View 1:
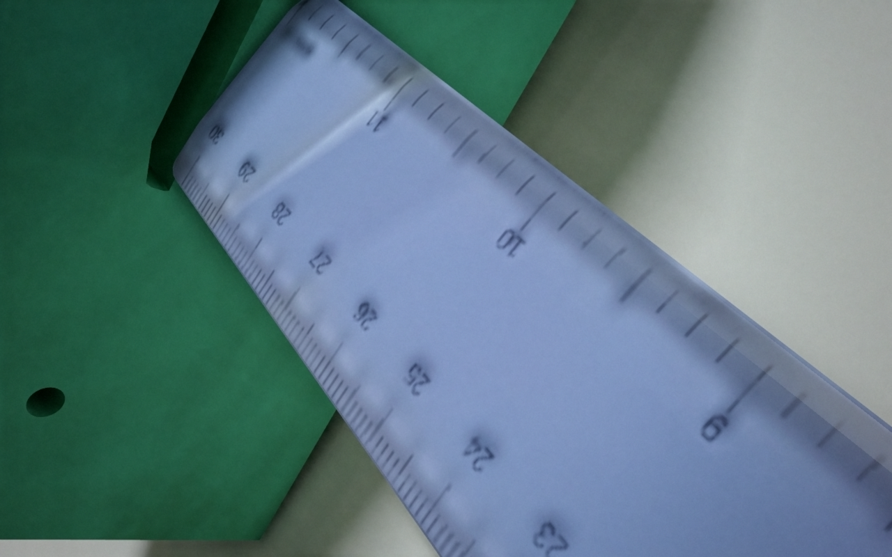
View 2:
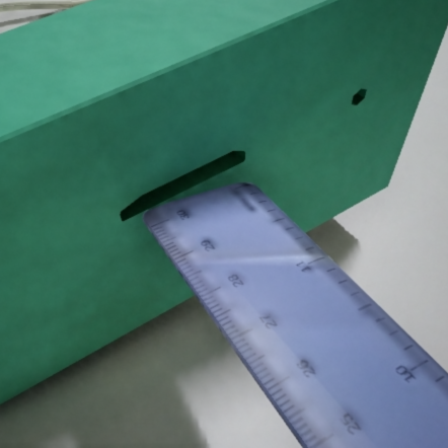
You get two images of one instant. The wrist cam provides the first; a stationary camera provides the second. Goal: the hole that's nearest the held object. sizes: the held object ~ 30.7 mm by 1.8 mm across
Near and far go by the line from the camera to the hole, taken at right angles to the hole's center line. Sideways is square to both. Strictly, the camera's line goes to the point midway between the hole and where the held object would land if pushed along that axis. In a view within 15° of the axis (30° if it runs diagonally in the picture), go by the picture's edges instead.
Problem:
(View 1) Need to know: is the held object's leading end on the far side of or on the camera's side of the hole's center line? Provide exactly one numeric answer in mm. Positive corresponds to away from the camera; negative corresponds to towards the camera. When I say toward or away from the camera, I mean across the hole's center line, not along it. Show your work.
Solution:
View 1: leading end at [238, 78], hole at [206, 73]
View 2: leading end at [195, 195], hole at [185, 182]
Let g be the gap along the axis, d the offset away from view 1's camera, and s the offset to the right in view 1
s ≈ 2.5 mm
In view 1 it looks 3.2 mm out along the axis: 0.5 g + 0.86 d - 0.02 s = 3.2
In view 2 it looks 3.9 mm out along the axis: 0.79 g + 0.43 d + 0.44 s = 3.9
Solving: g = 2.2 mm, d = 2.5 mm
Final answer: 2.5
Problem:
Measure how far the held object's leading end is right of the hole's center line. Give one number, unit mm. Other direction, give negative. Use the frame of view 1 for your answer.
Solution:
2.5
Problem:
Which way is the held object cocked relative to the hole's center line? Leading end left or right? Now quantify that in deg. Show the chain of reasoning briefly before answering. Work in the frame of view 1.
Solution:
Leading end at [238, 78]
50 mm back along its center line: [434, 287]
If it were straight, that would be at [444, 283]
The difference has a component of 9.6 px left
At about 10.64 px/mm, that's 9.6 / 10.64 = 0.9 mm
Its tail end leans asin(0.9 / 50) = 1° that way, so its leading end points right
Final answer: Right, 1°
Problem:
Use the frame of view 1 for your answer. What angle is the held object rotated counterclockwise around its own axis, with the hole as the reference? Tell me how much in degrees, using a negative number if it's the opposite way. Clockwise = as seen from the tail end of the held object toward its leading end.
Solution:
-12
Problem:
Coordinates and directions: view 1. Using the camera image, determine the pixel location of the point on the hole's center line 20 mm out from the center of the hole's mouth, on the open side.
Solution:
[270, 139]
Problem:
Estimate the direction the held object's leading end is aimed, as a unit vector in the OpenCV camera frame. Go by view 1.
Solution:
[-0.51, -0.53, 0.67]
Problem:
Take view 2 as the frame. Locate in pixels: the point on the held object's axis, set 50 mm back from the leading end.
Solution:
[350, 373]
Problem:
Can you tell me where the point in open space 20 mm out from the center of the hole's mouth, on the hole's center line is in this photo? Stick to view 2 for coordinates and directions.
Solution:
[235, 239]
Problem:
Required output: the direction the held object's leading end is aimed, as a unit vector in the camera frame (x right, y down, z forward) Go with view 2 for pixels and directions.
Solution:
[-0.47, -0.62, 0.64]
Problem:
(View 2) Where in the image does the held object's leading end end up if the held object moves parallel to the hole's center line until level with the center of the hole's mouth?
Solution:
[190, 189]
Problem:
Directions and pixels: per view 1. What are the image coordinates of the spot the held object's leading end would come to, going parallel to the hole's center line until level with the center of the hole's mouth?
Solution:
[232, 72]
